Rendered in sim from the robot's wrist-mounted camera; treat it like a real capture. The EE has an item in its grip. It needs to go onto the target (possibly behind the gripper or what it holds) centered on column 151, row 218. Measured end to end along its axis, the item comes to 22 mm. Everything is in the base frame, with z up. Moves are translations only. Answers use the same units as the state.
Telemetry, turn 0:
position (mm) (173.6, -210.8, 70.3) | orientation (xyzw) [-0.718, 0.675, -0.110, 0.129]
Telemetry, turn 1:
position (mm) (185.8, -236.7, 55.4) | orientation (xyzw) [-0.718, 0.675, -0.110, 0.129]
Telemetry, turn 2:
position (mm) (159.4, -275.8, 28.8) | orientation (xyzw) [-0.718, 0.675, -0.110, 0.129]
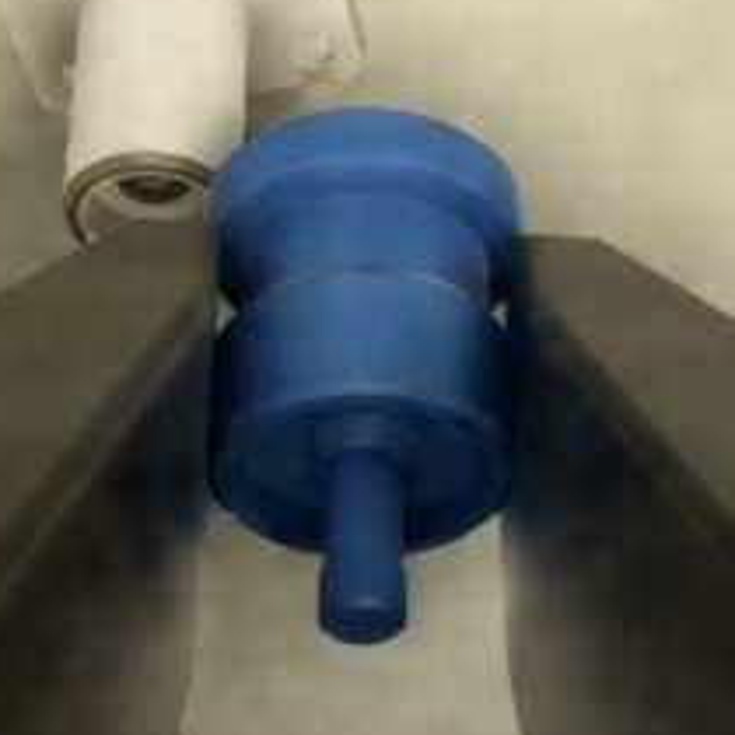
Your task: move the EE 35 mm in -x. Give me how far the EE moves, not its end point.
(-35.0, 0.0, 0.0)

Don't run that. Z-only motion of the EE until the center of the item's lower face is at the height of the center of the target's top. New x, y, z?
(159.4, -275.8, 27.4)

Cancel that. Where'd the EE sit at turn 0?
(173.6, -210.8, 70.3)
